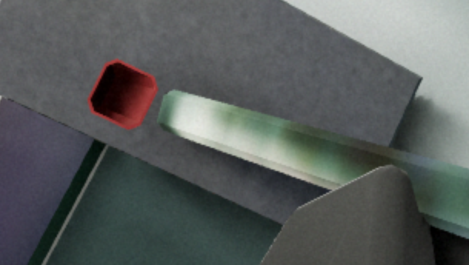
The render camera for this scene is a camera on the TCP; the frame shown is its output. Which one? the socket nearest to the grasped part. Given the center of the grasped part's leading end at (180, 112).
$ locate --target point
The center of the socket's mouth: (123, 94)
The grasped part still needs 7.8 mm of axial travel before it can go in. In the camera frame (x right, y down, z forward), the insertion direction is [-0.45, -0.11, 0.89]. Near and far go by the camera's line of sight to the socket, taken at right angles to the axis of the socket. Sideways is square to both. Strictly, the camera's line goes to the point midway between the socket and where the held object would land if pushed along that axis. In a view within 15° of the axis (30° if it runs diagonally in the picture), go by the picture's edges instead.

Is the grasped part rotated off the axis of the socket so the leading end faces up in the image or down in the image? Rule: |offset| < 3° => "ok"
ok

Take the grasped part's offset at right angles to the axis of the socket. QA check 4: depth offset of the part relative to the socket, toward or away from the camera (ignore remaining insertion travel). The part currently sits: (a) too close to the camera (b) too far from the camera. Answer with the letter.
b

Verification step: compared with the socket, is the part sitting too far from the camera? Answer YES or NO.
YES

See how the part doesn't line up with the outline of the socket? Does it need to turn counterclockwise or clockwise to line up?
clockwise

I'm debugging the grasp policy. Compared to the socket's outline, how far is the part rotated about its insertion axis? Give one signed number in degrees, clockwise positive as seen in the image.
-11°
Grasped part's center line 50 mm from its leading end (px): (375, 173)
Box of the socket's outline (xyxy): [91, 63, 153, 125]
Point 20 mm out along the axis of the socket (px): (175, 114)
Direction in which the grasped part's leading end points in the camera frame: [-0.46, -0.09, 0.88]
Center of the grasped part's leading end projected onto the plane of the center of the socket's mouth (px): (159, 105)
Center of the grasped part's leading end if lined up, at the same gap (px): (142, 101)
